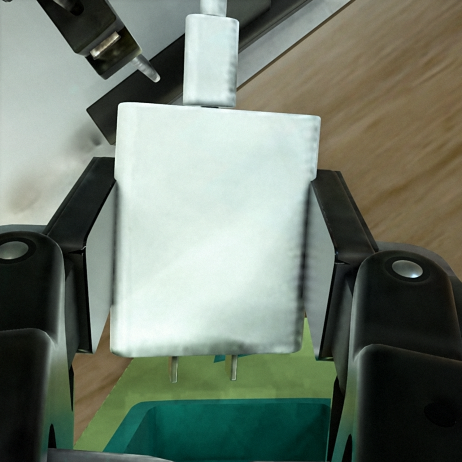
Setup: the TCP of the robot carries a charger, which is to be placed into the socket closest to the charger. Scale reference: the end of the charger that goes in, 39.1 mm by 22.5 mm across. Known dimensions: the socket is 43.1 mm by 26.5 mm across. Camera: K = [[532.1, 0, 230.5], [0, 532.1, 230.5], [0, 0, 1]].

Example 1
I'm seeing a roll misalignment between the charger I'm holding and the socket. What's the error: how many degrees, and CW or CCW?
16° CCW

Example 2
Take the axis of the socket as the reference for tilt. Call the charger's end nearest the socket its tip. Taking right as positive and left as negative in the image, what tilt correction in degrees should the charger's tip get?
6°

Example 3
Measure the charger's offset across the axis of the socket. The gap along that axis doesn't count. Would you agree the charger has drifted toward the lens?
No

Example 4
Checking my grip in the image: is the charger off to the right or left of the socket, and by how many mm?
Left, 6.4 mm

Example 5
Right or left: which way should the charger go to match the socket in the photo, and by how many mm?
Right, 6.4 mm

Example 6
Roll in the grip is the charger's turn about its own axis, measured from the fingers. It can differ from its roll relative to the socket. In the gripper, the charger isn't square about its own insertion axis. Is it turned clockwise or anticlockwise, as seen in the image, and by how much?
anticlockwise, 12°

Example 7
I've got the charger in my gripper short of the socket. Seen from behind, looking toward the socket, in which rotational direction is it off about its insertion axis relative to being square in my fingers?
Counter-clockwise
